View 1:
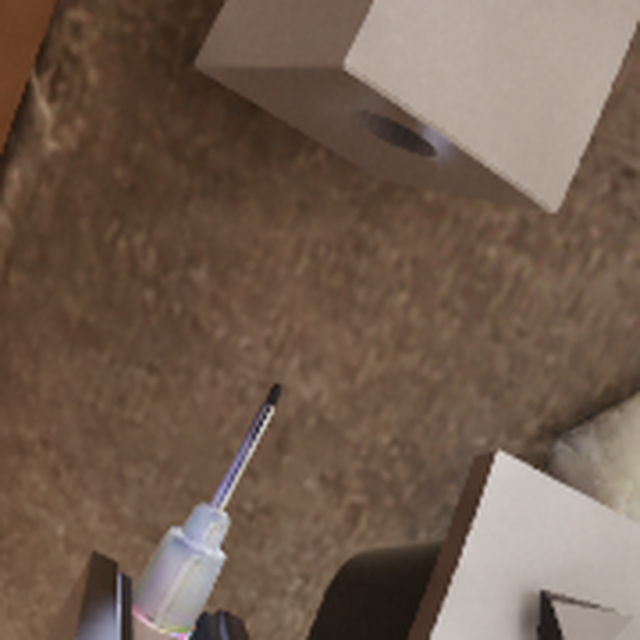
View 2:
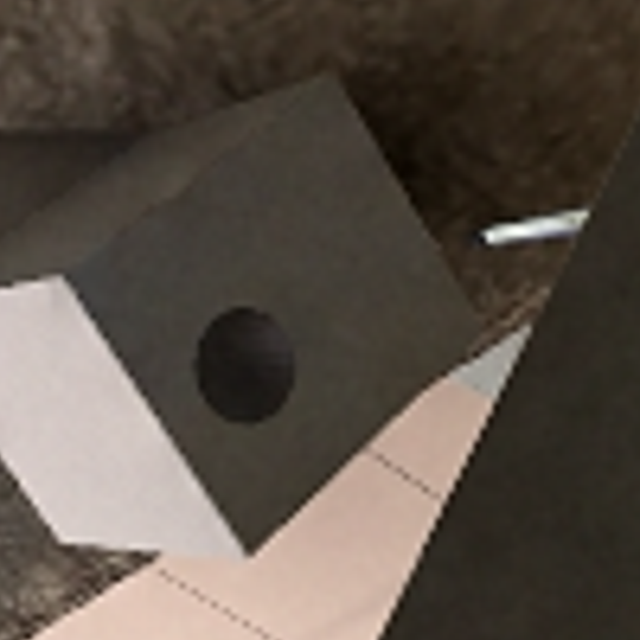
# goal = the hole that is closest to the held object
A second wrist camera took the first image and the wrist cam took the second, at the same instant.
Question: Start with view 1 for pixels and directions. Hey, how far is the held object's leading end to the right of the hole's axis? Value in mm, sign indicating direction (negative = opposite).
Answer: 1.3
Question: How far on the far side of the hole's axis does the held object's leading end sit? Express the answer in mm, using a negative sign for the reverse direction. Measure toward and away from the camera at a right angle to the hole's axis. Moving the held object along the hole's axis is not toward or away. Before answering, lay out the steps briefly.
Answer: View 1: leading end at (280, 383), hole at (391, 132)
View 2: leading end at (470, 239), hole at (246, 366)
Let g be the gap along the axis, d the offset away from view 1's camera, and s the offset to the right in view 1
s ≈ 1.3 mm
In view 1 it looks 35.8 mm out along the axis: 0.98 g + 0.22 d = 35.8
In view 2 it looks -9.5 mm across the axis (down is positive): -0.89 d - 0.46 s = -9.5
Solving: g = 34.3 mm, d = 10.0 mm
Final answer: 10.0
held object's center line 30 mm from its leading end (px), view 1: (177, 580)
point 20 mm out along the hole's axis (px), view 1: (322, 275)
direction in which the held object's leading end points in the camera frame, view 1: [0.45, -0.89, -0.06]
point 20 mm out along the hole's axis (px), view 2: (355, 356)
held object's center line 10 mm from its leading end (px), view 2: (544, 226)
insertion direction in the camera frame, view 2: [-0.59, 0.10, 0.80]
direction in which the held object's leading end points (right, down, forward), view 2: [-0.59, 0.10, 0.80]
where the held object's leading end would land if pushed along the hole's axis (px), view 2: (266, 275)
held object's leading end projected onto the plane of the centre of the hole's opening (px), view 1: (393, 151)
